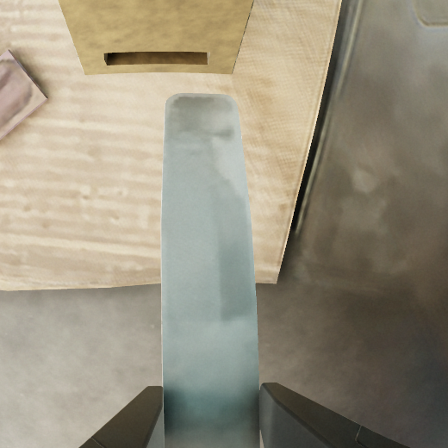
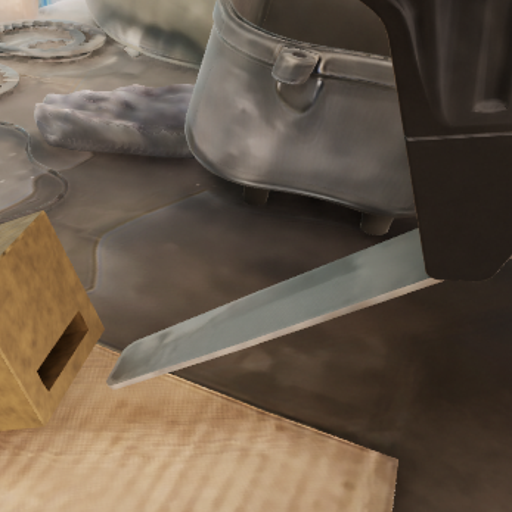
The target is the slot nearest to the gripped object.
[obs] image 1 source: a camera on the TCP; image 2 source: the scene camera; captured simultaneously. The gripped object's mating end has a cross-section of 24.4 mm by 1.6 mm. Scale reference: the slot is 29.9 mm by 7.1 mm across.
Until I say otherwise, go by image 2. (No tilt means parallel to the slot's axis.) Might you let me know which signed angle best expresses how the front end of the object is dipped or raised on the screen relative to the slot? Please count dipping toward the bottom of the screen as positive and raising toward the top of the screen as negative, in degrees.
+10°
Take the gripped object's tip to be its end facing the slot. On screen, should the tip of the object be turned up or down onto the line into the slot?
up
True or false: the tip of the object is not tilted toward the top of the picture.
True
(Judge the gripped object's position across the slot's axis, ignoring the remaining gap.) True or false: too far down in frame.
True
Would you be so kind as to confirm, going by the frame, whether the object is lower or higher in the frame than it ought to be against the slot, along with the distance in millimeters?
Lower, 7.7 mm
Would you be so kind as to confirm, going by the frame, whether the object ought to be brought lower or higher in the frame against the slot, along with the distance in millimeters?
Higher, 7.7 mm
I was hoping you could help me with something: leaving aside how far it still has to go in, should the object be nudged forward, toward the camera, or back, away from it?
forward
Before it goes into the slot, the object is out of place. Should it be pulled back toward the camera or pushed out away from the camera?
Pulled back
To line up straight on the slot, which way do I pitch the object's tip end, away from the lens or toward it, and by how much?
Toward the lens, 6°
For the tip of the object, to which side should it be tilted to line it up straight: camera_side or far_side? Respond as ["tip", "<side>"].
["tip", "camera_side"]
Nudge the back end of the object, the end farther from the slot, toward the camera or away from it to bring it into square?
Away from it
